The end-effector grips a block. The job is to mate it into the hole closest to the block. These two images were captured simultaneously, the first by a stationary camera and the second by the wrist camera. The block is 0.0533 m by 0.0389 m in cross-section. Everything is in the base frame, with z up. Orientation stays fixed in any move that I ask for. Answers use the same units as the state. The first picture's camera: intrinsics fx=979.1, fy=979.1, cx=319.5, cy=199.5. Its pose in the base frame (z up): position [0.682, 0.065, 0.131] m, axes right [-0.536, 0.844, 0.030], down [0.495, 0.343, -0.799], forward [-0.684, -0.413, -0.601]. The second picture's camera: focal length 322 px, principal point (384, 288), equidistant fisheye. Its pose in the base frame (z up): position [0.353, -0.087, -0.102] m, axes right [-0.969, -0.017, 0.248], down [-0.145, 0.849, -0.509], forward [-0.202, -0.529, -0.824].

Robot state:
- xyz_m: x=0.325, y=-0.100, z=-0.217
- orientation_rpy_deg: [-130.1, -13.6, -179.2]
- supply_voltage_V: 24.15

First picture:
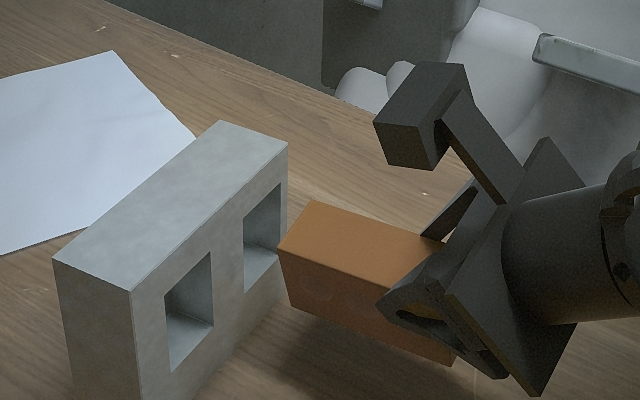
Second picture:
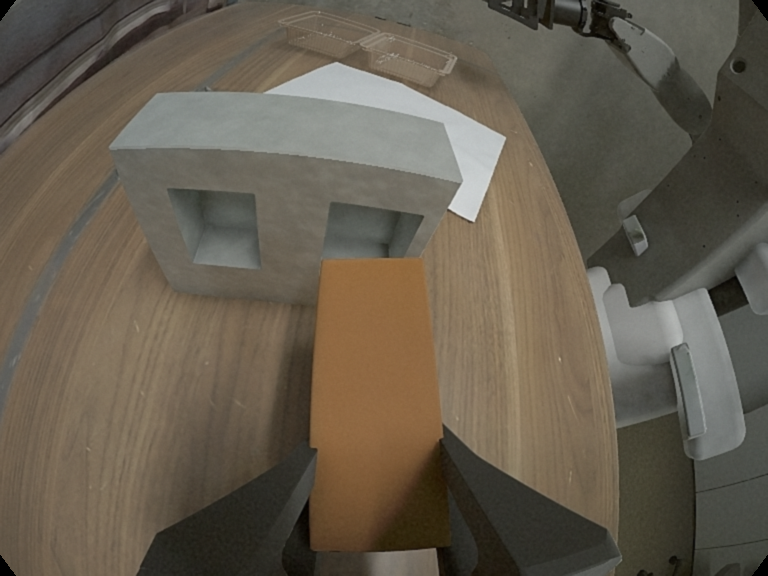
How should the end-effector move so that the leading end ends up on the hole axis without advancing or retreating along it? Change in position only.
x=0.004, y=0.000, z=0.004
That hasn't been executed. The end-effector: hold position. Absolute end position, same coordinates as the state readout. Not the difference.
x=0.325, y=-0.100, z=-0.217
